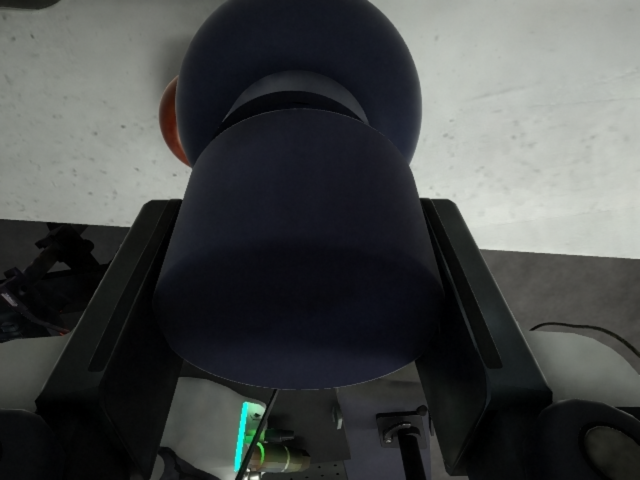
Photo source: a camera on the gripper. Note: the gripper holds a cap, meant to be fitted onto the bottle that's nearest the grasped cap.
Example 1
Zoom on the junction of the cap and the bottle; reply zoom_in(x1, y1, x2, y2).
zoom_in(130, 40, 480, 390)
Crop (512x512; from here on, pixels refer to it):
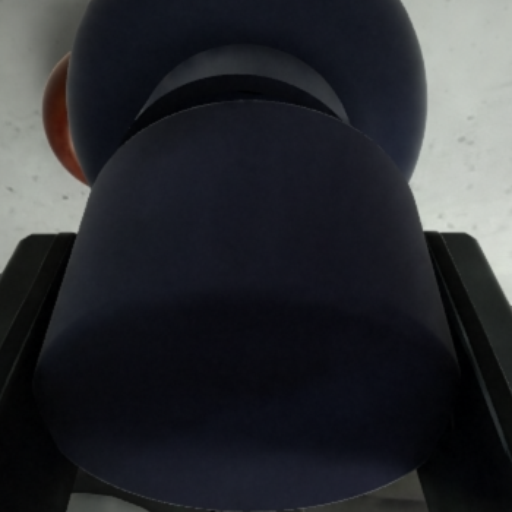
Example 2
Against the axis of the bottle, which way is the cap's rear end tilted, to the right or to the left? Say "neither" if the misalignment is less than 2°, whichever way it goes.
neither
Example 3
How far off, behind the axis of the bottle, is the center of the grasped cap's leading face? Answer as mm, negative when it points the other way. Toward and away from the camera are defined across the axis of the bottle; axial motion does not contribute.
1.6
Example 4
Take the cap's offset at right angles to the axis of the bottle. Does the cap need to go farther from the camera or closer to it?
Closer to the camera, by 1.6 mm.
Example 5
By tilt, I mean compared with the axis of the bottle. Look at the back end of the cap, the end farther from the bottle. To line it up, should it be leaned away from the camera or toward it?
Toward it
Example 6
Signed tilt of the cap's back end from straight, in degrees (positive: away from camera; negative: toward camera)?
+15.9°
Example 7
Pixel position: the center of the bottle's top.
(241, 210)
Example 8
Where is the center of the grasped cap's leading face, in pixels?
(253, 243)
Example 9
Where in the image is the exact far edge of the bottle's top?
(235, 319)
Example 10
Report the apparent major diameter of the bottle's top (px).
264
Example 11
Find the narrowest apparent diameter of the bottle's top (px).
242
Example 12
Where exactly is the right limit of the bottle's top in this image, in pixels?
(372, 218)
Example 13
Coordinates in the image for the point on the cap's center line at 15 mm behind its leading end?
(252, 333)
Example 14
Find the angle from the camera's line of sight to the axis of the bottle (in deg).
24.0
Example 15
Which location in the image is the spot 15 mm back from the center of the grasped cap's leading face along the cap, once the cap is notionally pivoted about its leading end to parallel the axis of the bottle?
(251, 305)
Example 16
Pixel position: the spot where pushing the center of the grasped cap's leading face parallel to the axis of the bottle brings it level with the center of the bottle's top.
(254, 221)
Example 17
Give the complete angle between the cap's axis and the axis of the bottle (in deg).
16.0
